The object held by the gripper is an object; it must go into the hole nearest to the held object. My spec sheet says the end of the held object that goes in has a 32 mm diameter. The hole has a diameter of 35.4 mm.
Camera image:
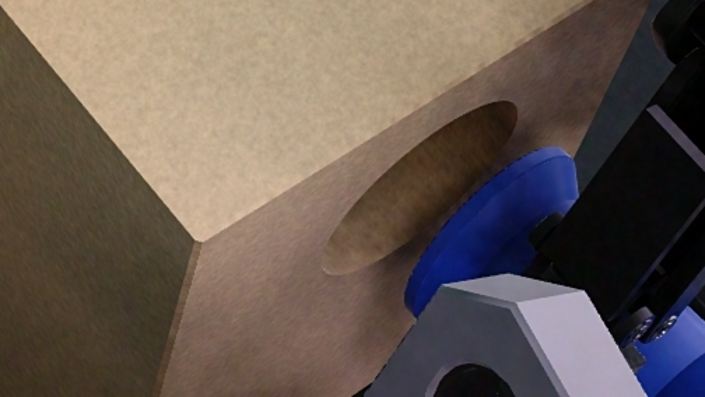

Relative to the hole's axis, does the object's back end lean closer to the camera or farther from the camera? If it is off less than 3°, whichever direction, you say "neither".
neither

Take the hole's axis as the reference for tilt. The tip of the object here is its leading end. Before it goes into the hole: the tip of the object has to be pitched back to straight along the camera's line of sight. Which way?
Toward the lens

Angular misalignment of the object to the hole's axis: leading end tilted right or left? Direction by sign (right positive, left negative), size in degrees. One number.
-5

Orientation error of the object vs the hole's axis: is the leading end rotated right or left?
Left

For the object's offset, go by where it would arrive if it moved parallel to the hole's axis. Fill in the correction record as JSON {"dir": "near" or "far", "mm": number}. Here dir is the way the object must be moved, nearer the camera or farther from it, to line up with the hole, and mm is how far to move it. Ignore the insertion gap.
{"dir": "near", "mm": 13}

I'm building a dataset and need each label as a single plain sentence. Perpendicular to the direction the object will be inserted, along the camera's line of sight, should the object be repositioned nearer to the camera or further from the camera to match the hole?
It should be repositioned nearer to the camera.

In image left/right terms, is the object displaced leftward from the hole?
No

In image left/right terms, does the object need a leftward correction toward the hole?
Yes
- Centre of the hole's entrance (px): (420, 189)
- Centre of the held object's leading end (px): (484, 229)
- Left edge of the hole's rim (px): (325, 272)
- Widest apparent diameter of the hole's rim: 252 px
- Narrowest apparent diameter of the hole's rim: 70 px
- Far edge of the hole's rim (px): (443, 214)
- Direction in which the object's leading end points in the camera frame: [-0.67, -0.65, 0.37]
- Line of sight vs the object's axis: 73°
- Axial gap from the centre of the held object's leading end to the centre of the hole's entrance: 7 mm
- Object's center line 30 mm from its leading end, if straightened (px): (621, 385)
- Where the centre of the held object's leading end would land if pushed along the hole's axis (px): (452, 193)
